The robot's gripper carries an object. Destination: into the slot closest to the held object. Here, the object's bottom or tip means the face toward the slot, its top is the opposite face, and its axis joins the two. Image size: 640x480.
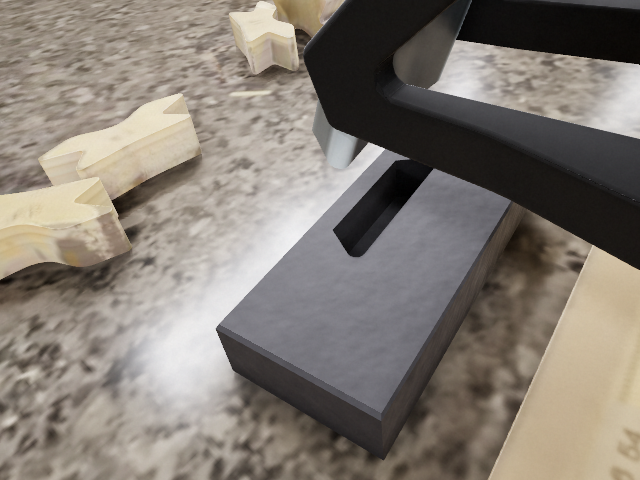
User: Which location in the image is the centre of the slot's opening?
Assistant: (384, 198)
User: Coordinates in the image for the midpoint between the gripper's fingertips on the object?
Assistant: (385, 40)
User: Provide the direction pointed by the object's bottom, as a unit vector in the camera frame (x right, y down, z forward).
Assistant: [-0.17, 0.62, 0.77]
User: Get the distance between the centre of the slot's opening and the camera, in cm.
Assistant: 14.3 cm
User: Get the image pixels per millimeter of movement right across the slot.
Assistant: 3.6
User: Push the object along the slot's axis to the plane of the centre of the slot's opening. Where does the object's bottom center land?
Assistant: (381, 219)
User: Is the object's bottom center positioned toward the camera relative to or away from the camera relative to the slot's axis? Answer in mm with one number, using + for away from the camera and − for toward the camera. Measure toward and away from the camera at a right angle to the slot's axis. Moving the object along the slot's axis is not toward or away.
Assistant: -9
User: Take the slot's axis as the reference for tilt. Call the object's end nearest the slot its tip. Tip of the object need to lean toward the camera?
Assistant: Yes
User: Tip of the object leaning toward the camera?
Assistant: No
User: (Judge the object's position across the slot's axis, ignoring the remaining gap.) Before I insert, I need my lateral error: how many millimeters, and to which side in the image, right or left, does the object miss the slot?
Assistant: 1 mm, left
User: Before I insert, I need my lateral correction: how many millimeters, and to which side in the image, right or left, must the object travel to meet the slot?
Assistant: 1 mm, right
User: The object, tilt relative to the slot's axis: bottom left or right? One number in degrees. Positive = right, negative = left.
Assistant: -17
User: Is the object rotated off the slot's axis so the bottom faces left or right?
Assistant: Left
